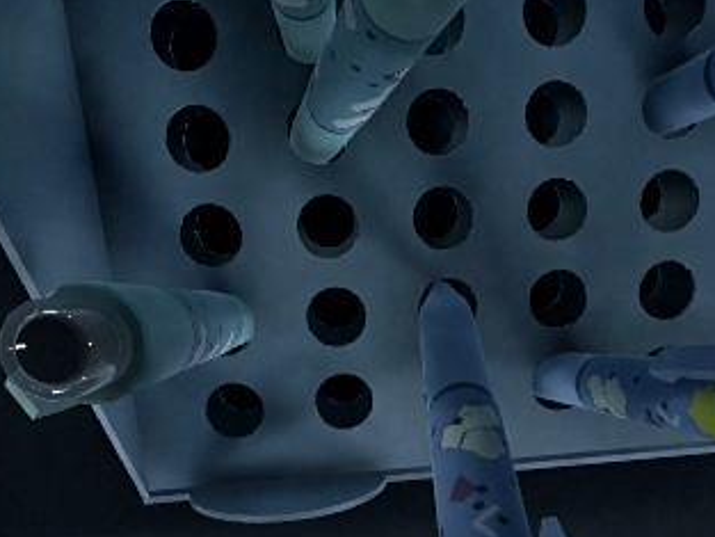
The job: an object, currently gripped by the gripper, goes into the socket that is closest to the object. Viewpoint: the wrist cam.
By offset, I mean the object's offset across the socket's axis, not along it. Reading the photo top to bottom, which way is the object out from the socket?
Toward the top

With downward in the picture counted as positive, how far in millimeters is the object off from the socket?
-4.5 mm

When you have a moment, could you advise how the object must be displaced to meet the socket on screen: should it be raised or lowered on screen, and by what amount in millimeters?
Lowered, 4.5 mm

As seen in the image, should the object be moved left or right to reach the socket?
Right

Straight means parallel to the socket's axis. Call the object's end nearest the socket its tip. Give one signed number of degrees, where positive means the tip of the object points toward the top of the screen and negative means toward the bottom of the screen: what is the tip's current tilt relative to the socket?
15
